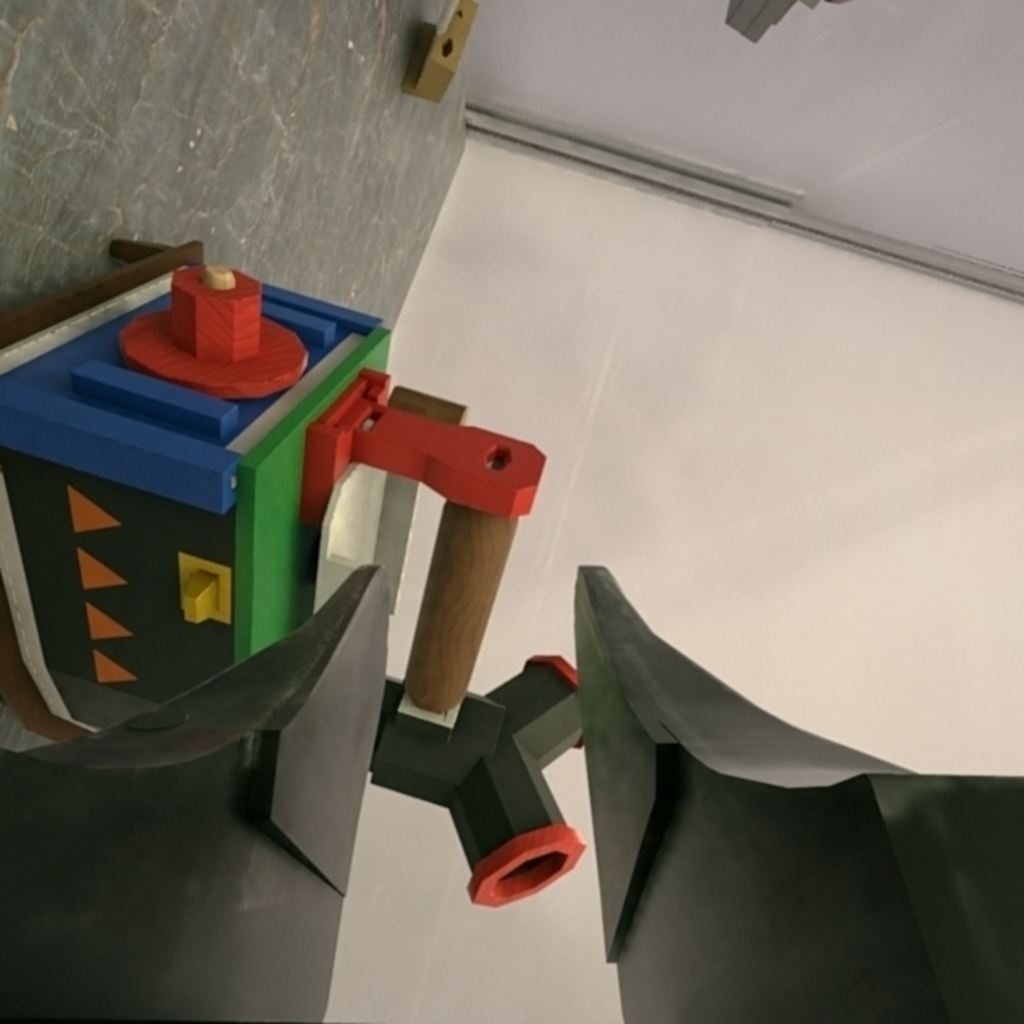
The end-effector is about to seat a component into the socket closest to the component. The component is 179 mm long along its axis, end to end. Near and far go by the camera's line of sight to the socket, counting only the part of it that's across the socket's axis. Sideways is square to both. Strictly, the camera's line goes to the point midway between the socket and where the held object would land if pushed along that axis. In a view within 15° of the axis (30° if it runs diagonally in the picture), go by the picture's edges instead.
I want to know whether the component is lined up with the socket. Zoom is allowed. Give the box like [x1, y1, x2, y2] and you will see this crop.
[390, 0, 490, 100]
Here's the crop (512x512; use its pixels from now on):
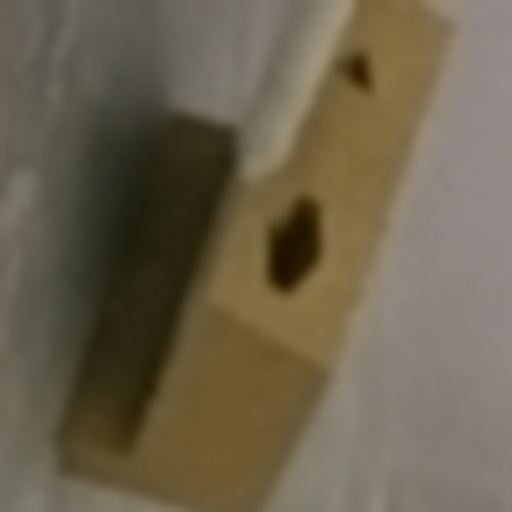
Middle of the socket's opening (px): (294, 243)
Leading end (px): (250, 169)
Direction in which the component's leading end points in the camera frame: [-0.44, 0.21, 0.87]
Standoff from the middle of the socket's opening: 3.0 mm
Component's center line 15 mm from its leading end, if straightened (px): (281, 100)
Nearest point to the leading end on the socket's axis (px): (300, 231)
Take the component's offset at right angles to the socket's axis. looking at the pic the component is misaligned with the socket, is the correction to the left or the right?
to the right
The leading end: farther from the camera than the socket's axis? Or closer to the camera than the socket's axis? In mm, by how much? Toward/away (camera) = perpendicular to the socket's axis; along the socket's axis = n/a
3.5 mm farther
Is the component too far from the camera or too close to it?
Too far from the camera, by 3.5 mm.
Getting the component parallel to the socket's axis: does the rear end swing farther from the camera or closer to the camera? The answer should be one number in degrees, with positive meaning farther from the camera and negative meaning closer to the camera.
-12
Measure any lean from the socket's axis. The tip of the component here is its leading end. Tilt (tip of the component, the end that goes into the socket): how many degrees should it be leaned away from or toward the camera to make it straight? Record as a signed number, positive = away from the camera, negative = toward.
12°
